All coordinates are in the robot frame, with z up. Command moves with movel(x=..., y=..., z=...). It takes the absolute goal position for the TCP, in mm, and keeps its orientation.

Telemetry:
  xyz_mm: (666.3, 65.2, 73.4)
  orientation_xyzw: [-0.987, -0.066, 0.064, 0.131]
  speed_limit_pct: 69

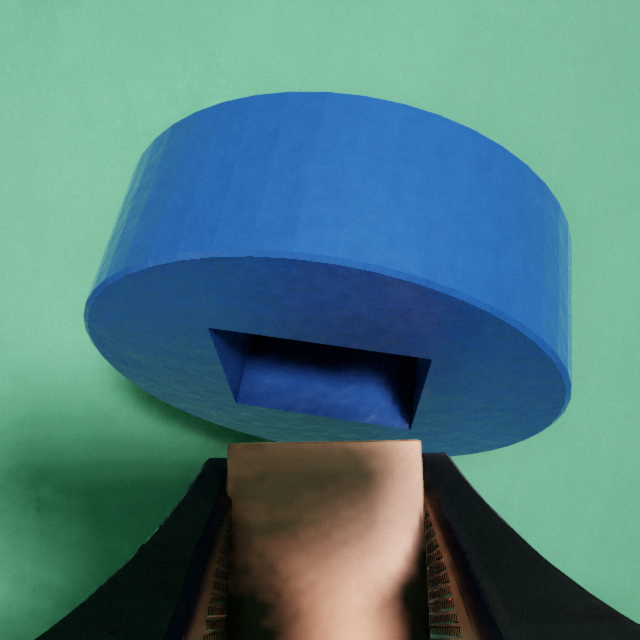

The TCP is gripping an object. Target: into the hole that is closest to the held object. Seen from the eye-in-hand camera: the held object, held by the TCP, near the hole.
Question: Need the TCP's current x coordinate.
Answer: 666.3

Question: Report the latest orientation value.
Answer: [-0.987, -0.066, 0.064, 0.131]

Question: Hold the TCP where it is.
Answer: movel(x=666.3, y=65.2, z=73.4)
